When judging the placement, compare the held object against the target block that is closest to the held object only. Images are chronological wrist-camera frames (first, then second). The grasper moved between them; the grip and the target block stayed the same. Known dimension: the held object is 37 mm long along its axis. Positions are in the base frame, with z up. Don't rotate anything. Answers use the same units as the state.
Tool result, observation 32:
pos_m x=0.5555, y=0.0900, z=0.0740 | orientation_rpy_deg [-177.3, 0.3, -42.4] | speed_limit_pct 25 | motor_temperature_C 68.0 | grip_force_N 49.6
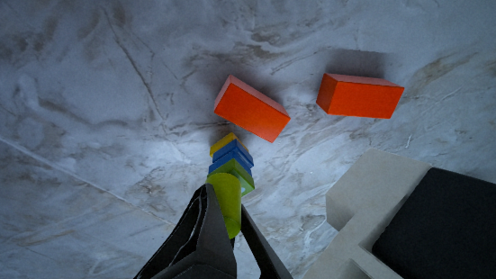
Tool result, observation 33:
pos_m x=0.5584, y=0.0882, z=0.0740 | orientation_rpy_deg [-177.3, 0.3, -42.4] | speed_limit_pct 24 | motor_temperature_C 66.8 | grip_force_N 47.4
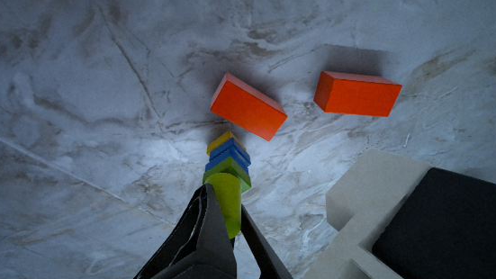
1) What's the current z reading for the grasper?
0.0740

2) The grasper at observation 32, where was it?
x=0.5555, y=0.0900, z=0.0740

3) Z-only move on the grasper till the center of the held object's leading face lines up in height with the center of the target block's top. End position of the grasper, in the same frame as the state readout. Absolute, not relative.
x=0.5584, y=0.0882, z=0.0710
